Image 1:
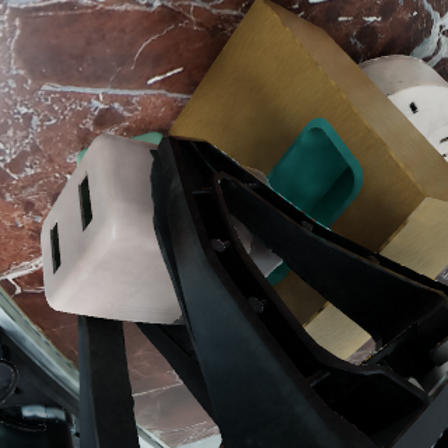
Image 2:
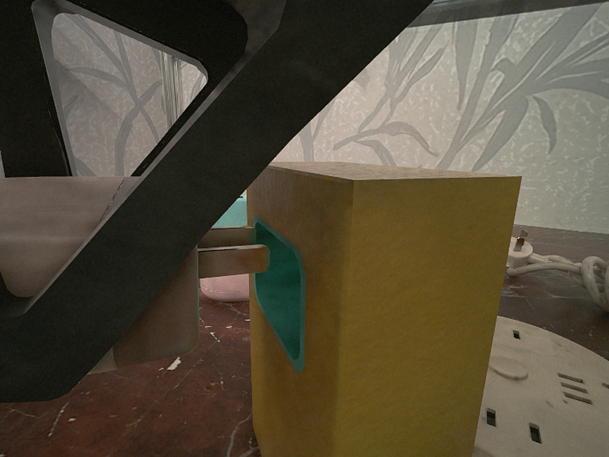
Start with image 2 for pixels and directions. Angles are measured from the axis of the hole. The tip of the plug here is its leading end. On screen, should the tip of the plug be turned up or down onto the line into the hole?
up

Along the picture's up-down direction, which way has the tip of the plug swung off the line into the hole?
Downward

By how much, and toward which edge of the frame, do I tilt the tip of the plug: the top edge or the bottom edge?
2° toward the top edge

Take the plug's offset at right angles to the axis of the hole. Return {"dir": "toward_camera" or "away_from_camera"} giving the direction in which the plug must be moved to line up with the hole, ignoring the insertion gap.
{"dir": "away_from_camera"}

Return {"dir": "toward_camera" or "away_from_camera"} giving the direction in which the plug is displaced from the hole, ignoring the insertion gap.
{"dir": "toward_camera"}

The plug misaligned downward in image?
No
